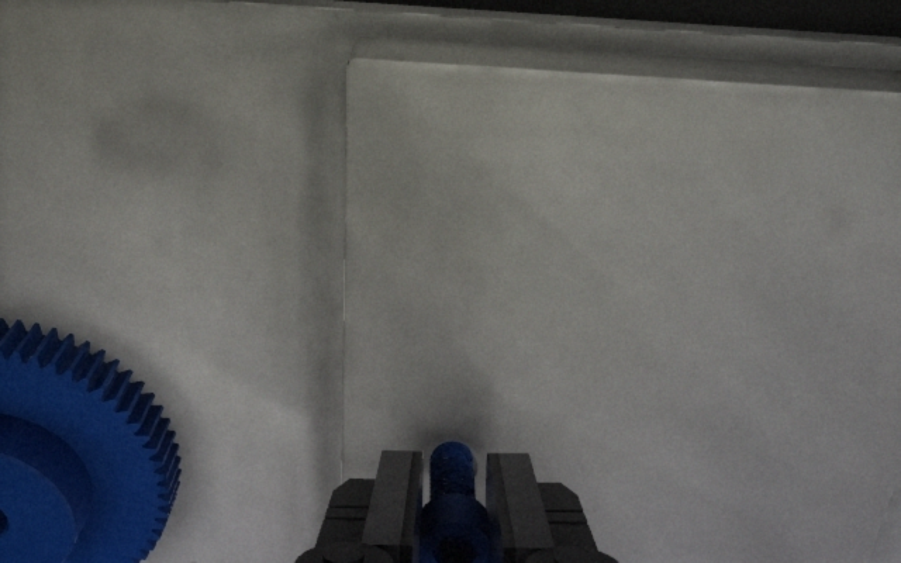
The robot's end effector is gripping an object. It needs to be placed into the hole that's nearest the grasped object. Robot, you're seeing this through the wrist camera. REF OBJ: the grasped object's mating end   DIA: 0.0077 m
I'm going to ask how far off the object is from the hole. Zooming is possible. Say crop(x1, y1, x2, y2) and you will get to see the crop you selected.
crop(340, 353, 550, 563)
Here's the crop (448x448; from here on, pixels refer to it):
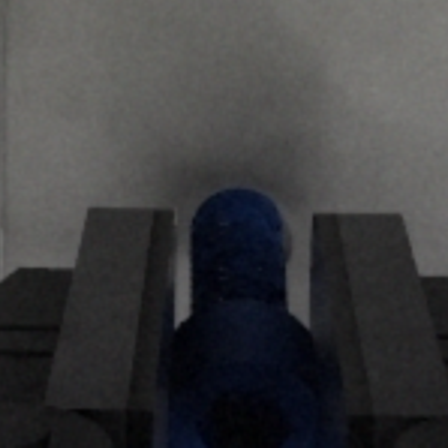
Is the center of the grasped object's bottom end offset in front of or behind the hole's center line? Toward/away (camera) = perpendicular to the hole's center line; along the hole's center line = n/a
in front
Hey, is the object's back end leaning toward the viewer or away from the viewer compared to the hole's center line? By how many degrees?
5° toward
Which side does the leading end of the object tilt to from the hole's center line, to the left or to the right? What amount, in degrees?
1° left
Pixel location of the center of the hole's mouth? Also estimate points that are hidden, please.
(238, 246)
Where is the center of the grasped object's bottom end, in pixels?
(236, 225)
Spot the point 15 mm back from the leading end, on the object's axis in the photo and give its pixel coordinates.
(240, 333)
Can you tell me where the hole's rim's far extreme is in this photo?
(239, 287)
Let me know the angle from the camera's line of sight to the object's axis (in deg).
34
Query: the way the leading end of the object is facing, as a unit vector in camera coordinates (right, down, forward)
[-0.02, -0.39, 0.92]
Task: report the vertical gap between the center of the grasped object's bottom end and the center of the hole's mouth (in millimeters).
1.1
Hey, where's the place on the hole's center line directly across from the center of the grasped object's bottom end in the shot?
(238, 254)
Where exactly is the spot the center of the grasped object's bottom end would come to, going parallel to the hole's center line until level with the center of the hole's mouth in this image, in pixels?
(236, 217)
